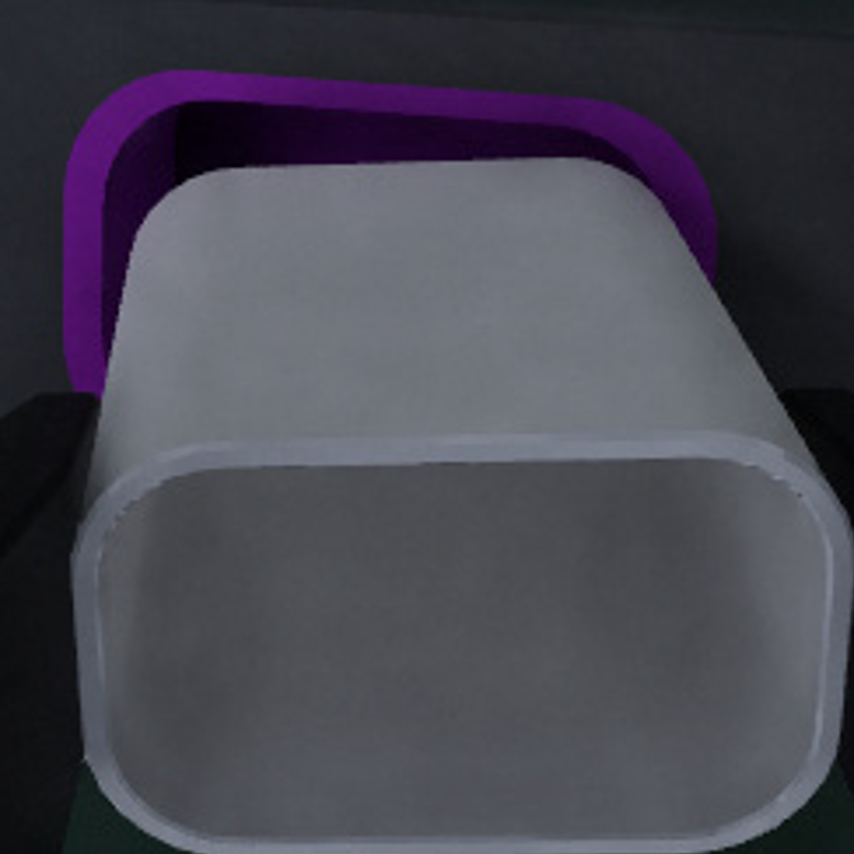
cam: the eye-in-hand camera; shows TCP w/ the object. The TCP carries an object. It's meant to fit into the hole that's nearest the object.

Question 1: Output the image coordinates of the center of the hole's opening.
(372, 296)

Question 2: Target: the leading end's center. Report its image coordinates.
(401, 320)

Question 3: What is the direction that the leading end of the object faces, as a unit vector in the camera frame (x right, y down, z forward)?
[0.04, -0.30, 0.95]

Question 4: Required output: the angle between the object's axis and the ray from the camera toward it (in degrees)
26 degrees

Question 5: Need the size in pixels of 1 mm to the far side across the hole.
11.4

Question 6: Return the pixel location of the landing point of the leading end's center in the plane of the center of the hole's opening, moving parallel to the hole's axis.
(408, 298)

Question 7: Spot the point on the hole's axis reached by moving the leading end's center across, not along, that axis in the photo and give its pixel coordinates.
(364, 318)

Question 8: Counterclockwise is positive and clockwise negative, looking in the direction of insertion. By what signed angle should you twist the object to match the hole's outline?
-3°

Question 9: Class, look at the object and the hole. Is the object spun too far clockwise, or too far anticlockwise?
anticlockwise

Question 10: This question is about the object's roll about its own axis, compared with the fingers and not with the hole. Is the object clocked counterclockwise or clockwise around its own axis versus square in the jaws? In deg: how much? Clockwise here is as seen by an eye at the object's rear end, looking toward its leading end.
counterclockwise, 1 degree

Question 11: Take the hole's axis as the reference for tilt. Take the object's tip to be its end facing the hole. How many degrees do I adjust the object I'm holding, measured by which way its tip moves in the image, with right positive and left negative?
12°

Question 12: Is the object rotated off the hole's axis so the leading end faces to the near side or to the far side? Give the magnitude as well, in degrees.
near side, 2 degrees

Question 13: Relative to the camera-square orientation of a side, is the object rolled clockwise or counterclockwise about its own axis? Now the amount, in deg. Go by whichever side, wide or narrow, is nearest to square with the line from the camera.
clockwise, 8 degrees

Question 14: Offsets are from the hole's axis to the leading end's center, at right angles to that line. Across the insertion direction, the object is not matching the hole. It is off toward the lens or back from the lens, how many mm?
Toward the lens, 0.9 mm.

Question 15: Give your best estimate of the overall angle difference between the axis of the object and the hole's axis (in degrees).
12 degrees
